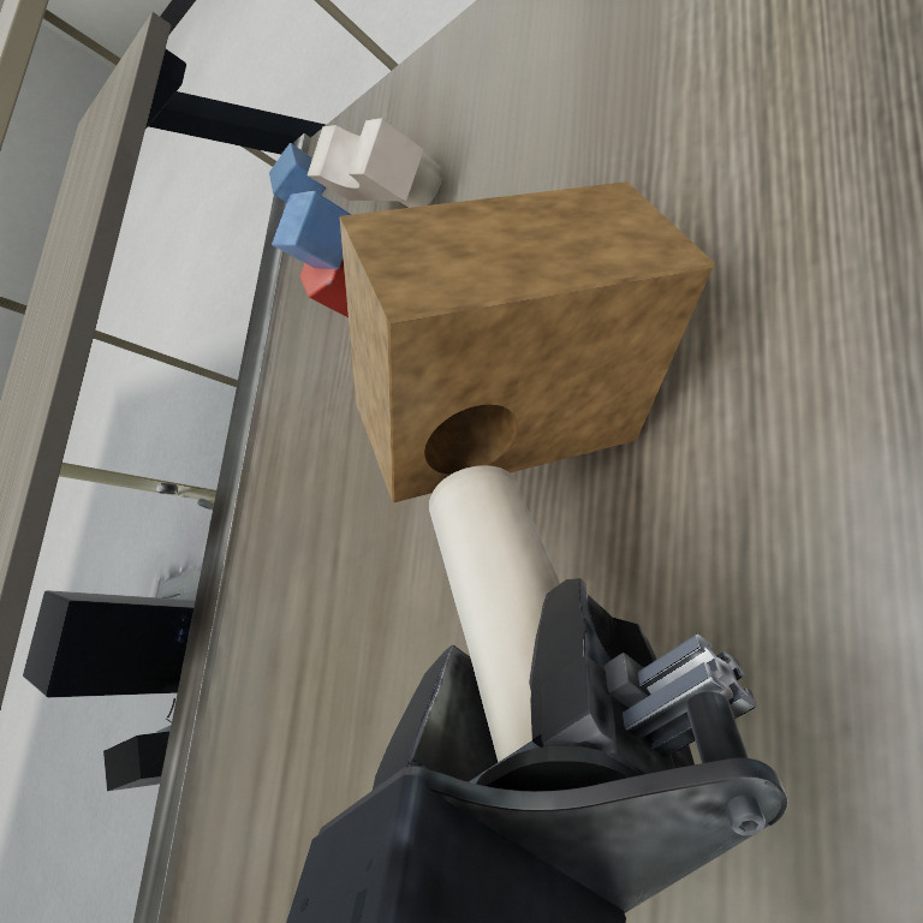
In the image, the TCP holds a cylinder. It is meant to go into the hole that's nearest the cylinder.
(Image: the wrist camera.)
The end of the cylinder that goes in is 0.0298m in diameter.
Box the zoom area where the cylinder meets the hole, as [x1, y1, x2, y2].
[250, 310, 630, 690]
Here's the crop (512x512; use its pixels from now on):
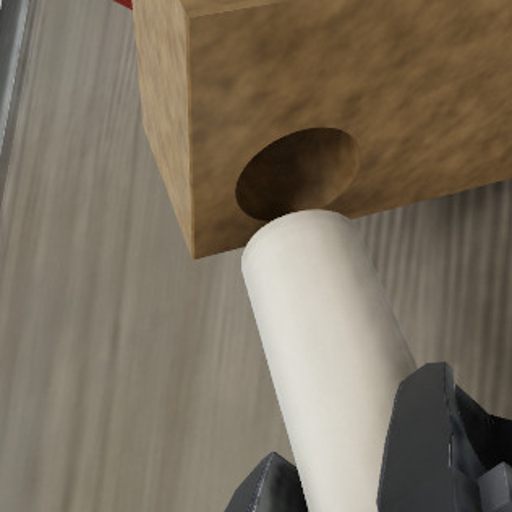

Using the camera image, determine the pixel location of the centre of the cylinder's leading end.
[301, 252]

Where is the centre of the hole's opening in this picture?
[299, 176]

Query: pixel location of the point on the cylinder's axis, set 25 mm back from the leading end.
[329, 334]

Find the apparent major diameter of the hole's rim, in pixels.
134

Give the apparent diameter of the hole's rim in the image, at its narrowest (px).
81

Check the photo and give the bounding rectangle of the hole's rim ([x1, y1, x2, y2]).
[235, 127, 360, 221]

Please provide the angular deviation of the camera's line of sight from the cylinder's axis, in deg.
50

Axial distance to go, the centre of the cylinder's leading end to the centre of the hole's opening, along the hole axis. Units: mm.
12.8 mm

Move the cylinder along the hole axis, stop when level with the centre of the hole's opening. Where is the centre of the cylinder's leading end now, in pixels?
[282, 212]

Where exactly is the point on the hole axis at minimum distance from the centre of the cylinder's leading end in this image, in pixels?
[319, 216]

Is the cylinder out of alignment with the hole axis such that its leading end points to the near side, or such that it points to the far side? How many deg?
9 degrees to the far side

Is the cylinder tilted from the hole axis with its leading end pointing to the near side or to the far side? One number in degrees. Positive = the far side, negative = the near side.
+9

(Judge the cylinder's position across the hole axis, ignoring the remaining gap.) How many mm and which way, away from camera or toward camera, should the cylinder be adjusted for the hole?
10.2 mm toward the camera.

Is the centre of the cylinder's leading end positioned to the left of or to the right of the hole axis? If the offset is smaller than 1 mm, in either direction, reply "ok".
Left

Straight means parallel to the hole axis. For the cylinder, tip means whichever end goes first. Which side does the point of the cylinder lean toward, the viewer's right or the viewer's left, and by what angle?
The viewer's right, 4°

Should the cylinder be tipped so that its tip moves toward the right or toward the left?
Its tip should move toward the left.
